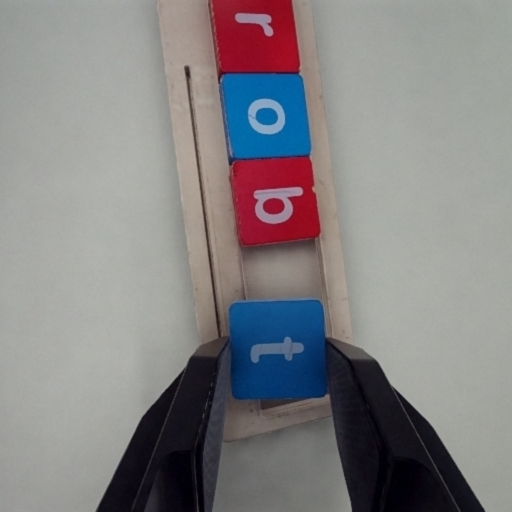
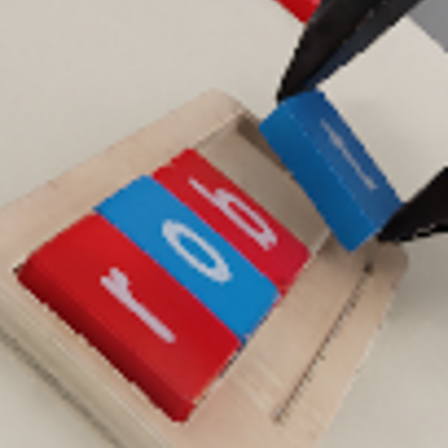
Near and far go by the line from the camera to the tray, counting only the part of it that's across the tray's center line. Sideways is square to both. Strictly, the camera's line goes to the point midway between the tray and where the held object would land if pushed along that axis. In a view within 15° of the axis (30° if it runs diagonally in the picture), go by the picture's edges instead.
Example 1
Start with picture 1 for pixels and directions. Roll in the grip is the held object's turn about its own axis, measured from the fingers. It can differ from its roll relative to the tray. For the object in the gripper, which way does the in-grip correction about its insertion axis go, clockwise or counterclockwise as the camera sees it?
clockwise

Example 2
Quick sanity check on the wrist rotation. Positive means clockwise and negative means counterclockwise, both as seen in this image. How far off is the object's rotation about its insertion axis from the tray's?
5°

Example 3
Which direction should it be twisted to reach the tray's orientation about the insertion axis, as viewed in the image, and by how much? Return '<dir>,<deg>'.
counterclockwise,5

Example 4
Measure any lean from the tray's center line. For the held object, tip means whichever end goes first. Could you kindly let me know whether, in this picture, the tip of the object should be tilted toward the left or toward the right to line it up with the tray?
The tip should be tilted toward the left.

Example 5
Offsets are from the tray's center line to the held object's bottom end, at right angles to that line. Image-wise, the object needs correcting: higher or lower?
Higher

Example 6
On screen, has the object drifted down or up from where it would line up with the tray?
Down

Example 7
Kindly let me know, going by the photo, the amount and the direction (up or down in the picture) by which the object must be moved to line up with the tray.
Up, 5 mm

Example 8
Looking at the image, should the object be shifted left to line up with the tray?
No
